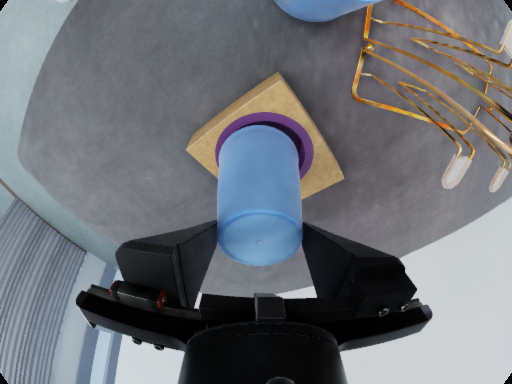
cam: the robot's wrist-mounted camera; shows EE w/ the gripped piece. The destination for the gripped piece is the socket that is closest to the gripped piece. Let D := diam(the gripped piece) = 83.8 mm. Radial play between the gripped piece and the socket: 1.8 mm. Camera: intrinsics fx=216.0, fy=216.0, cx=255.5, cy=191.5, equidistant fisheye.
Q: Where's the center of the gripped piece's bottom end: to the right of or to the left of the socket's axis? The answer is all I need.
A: left
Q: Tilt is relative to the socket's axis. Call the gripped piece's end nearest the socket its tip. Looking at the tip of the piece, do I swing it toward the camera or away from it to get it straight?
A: Toward
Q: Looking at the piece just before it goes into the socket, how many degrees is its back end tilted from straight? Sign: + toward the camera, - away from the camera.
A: +8°
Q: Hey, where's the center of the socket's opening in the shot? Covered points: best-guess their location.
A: (264, 157)
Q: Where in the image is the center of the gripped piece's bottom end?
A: (258, 162)
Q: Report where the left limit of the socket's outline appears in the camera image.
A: (224, 158)
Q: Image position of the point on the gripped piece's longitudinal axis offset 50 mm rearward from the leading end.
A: (258, 190)
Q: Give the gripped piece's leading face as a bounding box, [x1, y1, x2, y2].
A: [218, 124, 298, 194]
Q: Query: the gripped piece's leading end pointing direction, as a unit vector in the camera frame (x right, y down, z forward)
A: [0.01, -0.59, 0.80]
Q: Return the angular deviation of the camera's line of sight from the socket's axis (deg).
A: 35°
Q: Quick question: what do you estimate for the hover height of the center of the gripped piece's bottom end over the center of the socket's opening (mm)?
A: 7.9 mm
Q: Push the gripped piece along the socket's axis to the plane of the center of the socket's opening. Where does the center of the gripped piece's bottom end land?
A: (258, 158)
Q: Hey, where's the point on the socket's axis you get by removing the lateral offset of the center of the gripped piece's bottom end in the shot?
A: (264, 162)
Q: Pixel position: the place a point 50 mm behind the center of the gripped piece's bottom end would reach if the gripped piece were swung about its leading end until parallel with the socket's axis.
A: (258, 196)
